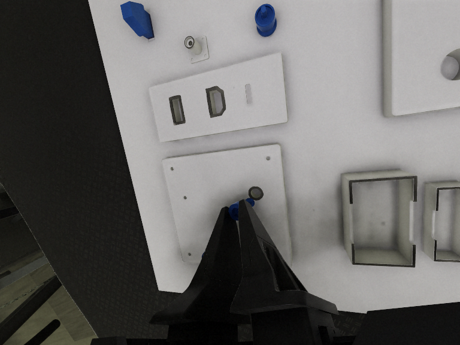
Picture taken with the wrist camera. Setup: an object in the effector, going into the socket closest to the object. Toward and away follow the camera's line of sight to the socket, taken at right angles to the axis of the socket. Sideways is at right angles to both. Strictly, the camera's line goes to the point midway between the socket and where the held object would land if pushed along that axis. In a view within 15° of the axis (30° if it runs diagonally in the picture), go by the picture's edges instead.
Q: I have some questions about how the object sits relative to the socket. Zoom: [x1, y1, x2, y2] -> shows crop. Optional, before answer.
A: [200, 150, 300, 250]
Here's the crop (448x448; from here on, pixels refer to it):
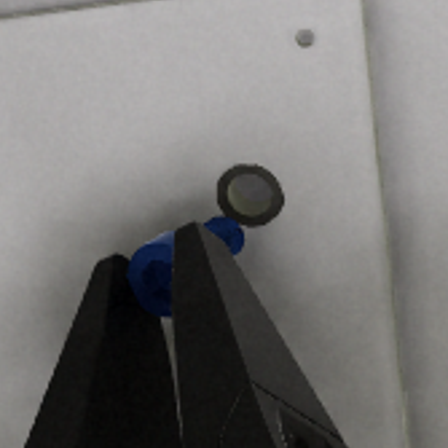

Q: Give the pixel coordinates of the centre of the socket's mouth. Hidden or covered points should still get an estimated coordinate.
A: [249, 195]

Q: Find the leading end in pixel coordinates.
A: [224, 236]

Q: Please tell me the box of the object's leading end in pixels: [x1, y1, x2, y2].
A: [205, 215, 244, 257]

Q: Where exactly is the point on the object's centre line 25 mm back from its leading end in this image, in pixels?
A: [168, 275]

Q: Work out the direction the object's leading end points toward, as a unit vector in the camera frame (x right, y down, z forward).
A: [0.46, -0.13, 0.88]

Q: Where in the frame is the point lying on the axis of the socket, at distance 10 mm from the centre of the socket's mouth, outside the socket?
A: [240, 213]

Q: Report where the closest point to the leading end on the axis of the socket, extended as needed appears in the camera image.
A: [247, 199]

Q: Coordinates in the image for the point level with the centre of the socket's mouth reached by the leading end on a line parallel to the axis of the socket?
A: [226, 232]

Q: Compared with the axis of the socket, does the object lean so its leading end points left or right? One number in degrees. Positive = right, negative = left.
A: 12.3

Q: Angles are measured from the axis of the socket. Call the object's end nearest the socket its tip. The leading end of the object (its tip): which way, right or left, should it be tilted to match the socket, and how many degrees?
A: Left, 12.3°

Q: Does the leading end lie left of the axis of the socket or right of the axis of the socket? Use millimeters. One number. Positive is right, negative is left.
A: -1

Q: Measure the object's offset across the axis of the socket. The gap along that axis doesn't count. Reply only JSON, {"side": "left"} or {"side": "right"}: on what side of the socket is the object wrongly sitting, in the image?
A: {"side": "left"}

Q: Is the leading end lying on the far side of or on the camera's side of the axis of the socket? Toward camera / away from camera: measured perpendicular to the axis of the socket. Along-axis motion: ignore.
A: Far side

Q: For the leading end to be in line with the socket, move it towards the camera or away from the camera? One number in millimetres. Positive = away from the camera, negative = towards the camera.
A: -9

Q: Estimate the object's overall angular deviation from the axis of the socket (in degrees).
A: 12.3°
